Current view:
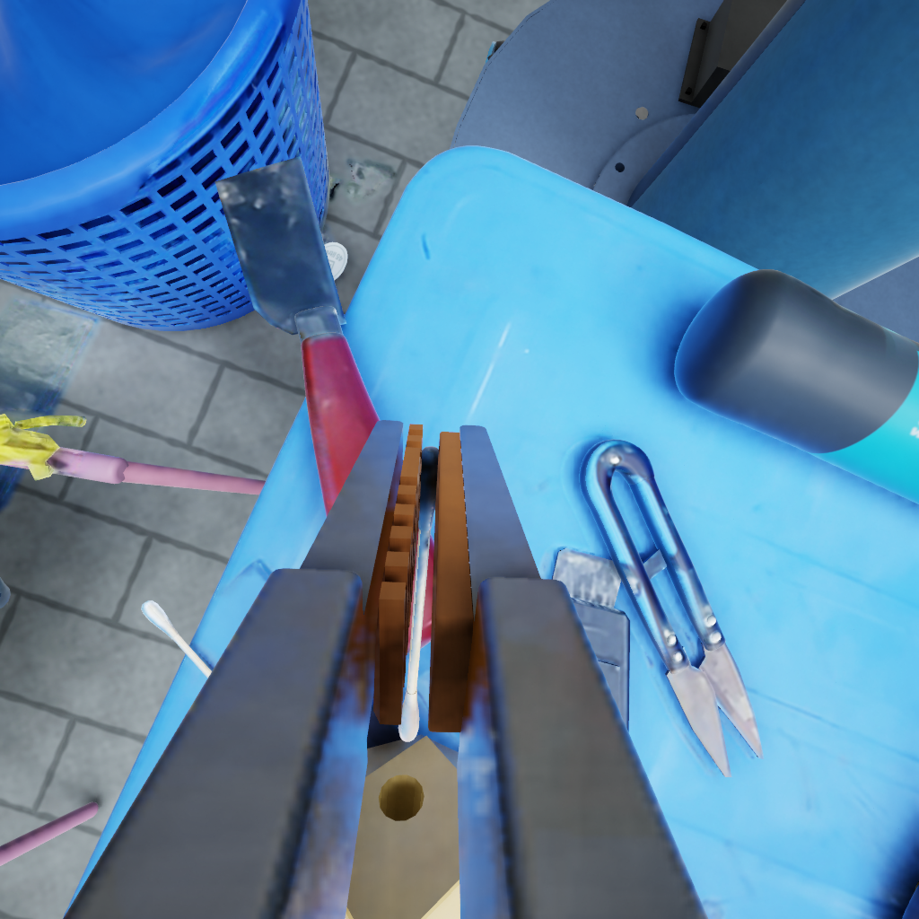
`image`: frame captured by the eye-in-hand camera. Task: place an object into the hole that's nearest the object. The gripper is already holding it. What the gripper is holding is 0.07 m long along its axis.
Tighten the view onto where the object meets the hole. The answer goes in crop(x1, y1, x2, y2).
crop(280, 610, 540, 870)
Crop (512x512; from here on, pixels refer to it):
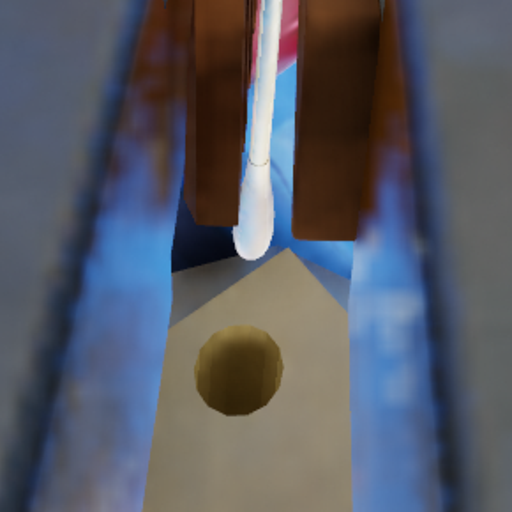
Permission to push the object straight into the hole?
No. Tilt the object's tail end 7° away from the camera, pivoting on its leading end. Then push it straight in.
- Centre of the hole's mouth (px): x=239, y=368
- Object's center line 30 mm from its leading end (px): x=266, y=50
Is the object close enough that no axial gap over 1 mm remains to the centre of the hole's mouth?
No
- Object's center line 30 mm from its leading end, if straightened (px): x=270, y=24
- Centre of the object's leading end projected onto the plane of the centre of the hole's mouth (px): x=242, y=353
